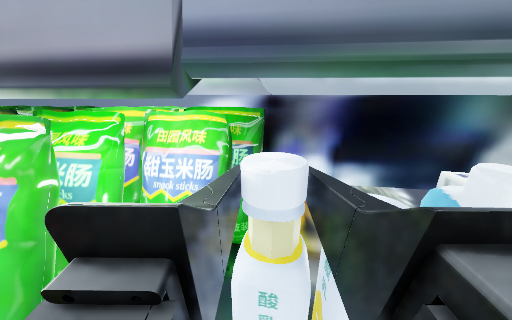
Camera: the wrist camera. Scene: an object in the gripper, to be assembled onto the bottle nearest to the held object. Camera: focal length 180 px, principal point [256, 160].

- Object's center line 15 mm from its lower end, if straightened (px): [274, 179]
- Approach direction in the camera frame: [-0.01, 0.96, 0.29]
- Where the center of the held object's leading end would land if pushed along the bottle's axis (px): [273, 206]
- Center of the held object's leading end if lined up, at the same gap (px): [274, 203]
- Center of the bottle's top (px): [274, 207]
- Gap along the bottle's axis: 2.7 mm
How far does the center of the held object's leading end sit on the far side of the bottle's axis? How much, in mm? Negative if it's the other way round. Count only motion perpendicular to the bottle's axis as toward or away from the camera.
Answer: 0.2
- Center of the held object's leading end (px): [273, 202]
